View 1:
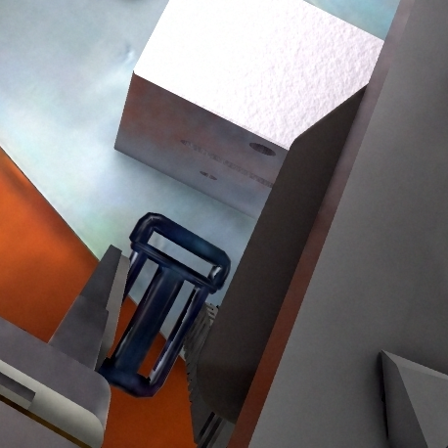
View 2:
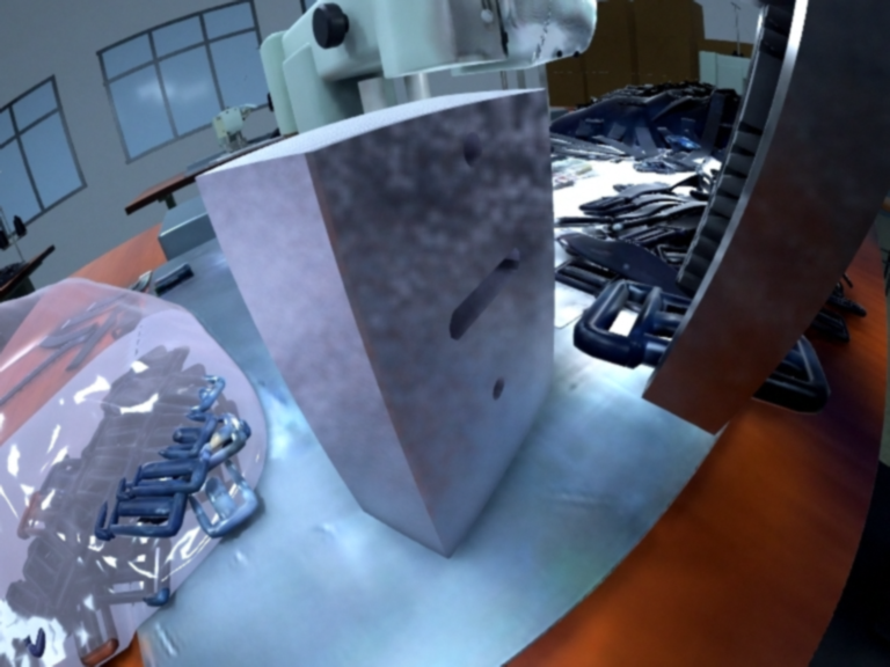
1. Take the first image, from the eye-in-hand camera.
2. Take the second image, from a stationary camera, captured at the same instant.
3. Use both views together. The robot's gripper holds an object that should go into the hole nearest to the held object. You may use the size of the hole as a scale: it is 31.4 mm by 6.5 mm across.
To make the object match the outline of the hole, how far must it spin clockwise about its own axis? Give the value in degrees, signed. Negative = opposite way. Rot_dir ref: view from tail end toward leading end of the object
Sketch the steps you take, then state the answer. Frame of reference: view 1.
Across its leading end, its midline runs from [150, 207] to [233, 256]
Matched to the hole, that would run from [148, 207] to [236, 257]
So it's rolled about 11° clockwise
Answer: -11
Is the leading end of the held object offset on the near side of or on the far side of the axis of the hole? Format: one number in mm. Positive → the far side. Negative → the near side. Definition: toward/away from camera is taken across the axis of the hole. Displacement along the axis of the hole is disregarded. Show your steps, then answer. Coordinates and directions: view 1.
View 1: leading end at [192, 232], hole at [230, 165]
View 2: leading end at [592, 307], hole at [489, 289]
Let g be the gap along the axis, d the offset away from view 1's camera, and s the offset to the right in view 1
s ≈ -1.8 mm
In view 1 it looks 20.9 mm out along the axis: 0.97 g + 0.22 d = 20.9
In view 2 it looks -0.4 mm across the axis (down is positive): 0.71 d - 0.7 s = -0.4
Solving: g = 22.1 mm, d = -2.3 mm
Answer: -2.3
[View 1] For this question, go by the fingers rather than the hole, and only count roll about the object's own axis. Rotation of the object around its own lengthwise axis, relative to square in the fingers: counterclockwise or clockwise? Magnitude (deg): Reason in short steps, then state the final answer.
Across its leading end, its midline runs from [150, 207] to [233, 256]
Square in the fingers, that would run from [148, 207] to [236, 257]
So it's rolled about 12° clockwise
Answer: 12° clockwise
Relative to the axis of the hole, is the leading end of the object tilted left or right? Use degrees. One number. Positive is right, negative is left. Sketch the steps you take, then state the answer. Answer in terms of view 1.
Leading end at [192, 232]
30 mm back along its center line: [138, 335]
If it were straight, that would be at [144, 338]
The difference has a component of 6.3 px left
At about 3.91 px/mm, that's 6.3 / 3.91 = 1.6 mm
Its tail end leans asin(1.6 / 30) = 3° that way, so its leading end points right
Answer: 3
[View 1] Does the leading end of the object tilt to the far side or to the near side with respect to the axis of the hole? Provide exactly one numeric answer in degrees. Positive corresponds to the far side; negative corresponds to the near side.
0
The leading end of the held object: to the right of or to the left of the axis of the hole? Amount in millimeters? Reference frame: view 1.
1.8 mm left
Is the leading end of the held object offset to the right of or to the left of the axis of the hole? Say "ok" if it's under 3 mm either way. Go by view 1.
ok
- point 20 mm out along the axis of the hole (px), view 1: [201, 229]
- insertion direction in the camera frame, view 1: [0.44, -0.88, 0.20]
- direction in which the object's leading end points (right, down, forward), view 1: [0.49, -0.85, 0.19]
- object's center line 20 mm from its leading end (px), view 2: [700, 336]
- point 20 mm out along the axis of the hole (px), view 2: [584, 308]
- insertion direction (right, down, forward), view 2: [-0.84, -0.22, 0.50]
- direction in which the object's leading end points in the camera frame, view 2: [-0.81, -0.26, 0.53]
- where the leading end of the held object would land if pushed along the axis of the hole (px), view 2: [484, 285]
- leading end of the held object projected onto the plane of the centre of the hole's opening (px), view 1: [225, 160]
